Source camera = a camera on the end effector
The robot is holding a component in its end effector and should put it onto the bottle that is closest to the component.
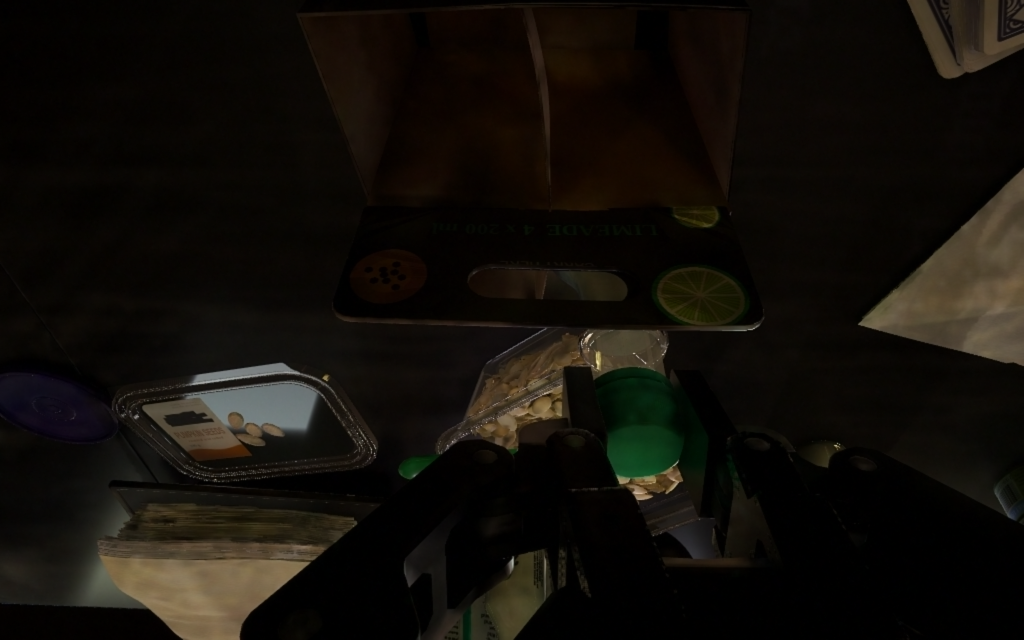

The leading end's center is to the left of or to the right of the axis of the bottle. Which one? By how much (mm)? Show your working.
Leading end at (628, 397), bottle at (628, 388)
Gap along the axis ≈ 4.5 mm
Pushed straight on, it lands at (626, 384)
Its miss has a component of 1.6 px left
Scale that way ≈ 3.61 px/mm
Offset = 1.6 / 3.61 = 0.4 mm
So: left, 0.4 mm
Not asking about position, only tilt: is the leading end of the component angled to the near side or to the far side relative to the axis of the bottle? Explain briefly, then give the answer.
If it were straight, the component would be seen about 53° from end-on
It's seen about 50° from end-on
Its tail end leans 53 - 50 = 3° to the near side, so its leading end points to the far side
So: far side
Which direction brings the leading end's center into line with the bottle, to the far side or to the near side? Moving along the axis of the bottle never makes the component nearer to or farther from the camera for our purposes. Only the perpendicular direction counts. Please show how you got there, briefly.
Leading end at (628, 397), bottle at (628, 388)
Gap along the axis ≈ 4.5 mm
Pushed straight on, it lands at (626, 384)
Its miss has a component of 4.1 px to the near side
Scale that way ≈ 2.19 px/mm
Offset = 4.1 / 2.19 = 1.9 mm
So: far side
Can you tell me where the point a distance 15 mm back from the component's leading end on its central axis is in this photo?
(635, 442)
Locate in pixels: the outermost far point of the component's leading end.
(632, 425)
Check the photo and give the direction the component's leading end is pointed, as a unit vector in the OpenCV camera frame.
[0.02, -0.67, 0.74]
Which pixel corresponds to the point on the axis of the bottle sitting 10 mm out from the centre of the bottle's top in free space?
(632, 418)
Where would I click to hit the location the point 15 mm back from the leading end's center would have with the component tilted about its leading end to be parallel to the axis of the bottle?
(634, 444)
